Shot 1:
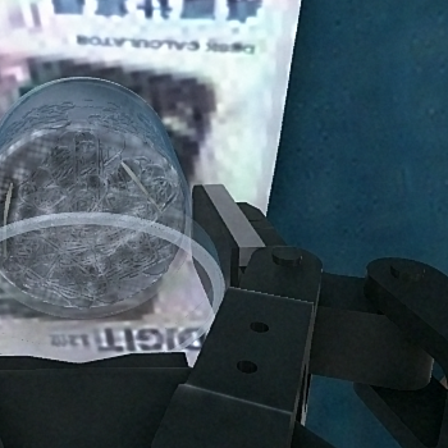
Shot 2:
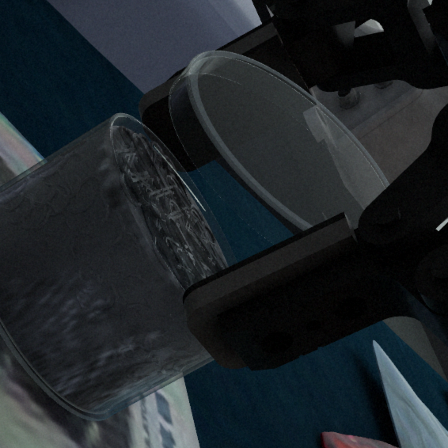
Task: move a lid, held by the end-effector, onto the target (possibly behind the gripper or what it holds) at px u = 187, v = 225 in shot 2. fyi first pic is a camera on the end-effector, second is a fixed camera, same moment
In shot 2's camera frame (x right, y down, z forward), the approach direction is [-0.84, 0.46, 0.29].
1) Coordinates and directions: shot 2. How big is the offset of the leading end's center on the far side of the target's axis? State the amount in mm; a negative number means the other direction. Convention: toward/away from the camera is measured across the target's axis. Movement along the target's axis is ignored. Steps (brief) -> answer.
Shot 2: leading end at (280, 171), target at (187, 225)
Shot 1: leading end at (80, 279), target at (80, 227)
Let g be the gap along the axis, d the offset away from shot 2's camera, and s the offset downward in shot 2
s ≈ 0.1 mm
In shot 2 it looks 23.0 mm out along the axis: 0.97 g + 0.25 d = 23.0
In shot 1 it looks -0.2 mm across the axis (right is positive): -0.77 d + 0.63 s = -0.2
Solving: g = 23.6 mm, d = 0.3 mm
Answer: 0.3
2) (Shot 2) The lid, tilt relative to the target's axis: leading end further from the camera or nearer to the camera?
Further
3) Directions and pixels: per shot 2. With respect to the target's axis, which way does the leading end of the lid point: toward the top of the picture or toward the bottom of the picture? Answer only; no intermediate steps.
Down
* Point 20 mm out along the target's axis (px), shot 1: (81, 271)
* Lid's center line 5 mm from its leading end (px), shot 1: (81, 299)
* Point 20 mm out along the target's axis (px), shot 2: (265, 180)
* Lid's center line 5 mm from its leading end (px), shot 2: (294, 155)
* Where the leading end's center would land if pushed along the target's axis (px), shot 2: (188, 225)
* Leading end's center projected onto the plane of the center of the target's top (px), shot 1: (80, 226)
